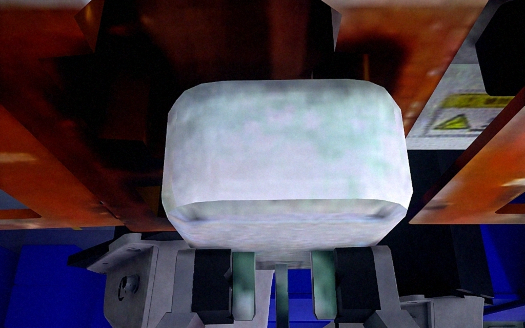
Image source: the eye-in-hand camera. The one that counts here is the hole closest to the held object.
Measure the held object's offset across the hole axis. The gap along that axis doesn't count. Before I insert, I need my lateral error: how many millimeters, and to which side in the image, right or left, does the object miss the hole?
17 mm, right
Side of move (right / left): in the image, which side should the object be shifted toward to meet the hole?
Left
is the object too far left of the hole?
no
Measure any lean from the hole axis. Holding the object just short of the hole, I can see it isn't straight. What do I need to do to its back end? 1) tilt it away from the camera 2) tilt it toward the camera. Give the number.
2
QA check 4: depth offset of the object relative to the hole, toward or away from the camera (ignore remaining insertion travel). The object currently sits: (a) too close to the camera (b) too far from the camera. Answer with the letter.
b
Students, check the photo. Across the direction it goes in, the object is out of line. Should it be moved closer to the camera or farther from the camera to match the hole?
Closer
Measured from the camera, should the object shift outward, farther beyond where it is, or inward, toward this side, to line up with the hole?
Inward
